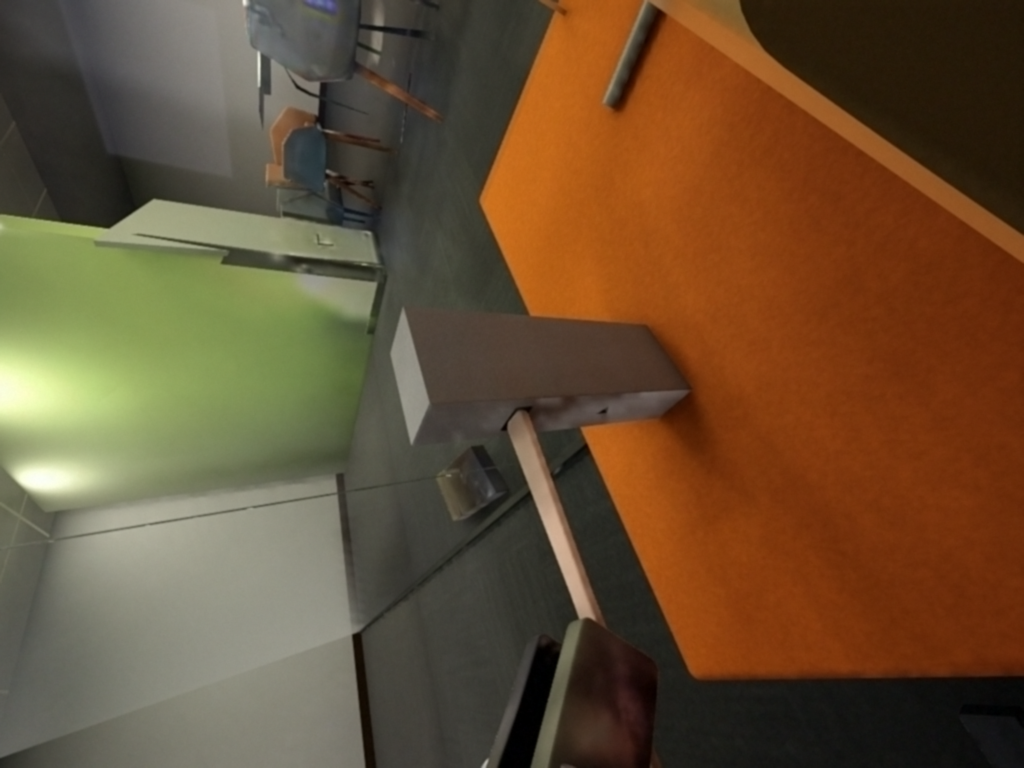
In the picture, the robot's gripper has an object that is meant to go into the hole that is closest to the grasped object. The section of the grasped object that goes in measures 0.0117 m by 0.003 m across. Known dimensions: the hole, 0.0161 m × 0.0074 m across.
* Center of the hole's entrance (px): (516, 418)
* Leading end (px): (515, 416)
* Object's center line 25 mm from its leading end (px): (539, 480)
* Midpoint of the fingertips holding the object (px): (589, 649)
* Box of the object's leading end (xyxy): [505, 407, 525, 423]
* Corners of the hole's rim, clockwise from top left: (516, 407), (533, 406), (515, 429), (499, 431)
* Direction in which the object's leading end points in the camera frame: [-0.31, -0.80, 0.51]
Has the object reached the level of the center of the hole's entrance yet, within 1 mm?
Yes
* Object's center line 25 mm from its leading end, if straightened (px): (541, 479)
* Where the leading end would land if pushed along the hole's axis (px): (515, 415)
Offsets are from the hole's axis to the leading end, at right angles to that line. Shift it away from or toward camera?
Away
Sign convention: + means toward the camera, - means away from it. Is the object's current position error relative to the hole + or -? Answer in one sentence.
The error is +.
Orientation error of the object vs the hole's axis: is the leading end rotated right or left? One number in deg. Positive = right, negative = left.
1
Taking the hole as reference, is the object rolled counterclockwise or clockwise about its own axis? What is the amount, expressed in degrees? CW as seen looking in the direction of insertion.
Clockwise, 3°
